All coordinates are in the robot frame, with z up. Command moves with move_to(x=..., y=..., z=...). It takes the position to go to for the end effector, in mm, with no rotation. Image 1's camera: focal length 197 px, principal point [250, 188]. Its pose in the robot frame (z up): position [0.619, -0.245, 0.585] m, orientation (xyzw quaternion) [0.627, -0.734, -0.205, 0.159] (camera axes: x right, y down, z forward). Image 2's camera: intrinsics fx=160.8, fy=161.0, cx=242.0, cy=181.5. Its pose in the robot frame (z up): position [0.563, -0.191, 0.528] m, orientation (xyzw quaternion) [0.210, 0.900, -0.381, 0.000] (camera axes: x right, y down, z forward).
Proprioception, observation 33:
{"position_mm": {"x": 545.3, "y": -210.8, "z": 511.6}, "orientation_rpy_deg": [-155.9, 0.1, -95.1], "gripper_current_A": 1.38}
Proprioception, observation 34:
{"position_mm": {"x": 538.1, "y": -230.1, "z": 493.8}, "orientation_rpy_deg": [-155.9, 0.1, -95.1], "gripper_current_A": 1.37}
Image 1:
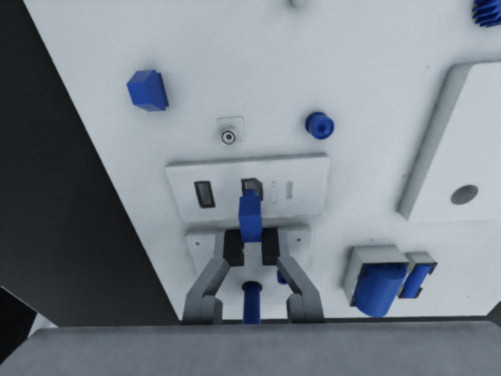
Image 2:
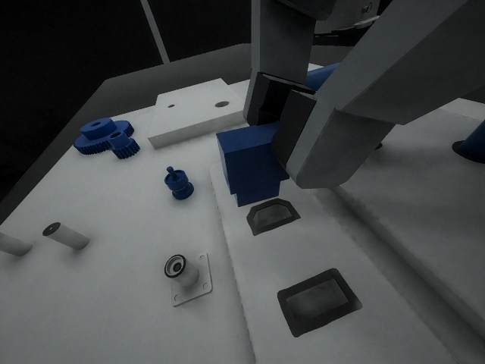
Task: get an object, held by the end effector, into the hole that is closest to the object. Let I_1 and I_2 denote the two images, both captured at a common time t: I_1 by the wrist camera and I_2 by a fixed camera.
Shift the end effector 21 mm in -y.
move_to(x=538.1, y=-251.1, z=493.8)

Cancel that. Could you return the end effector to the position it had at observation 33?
move_to(x=545.3, y=-210.8, z=511.6)
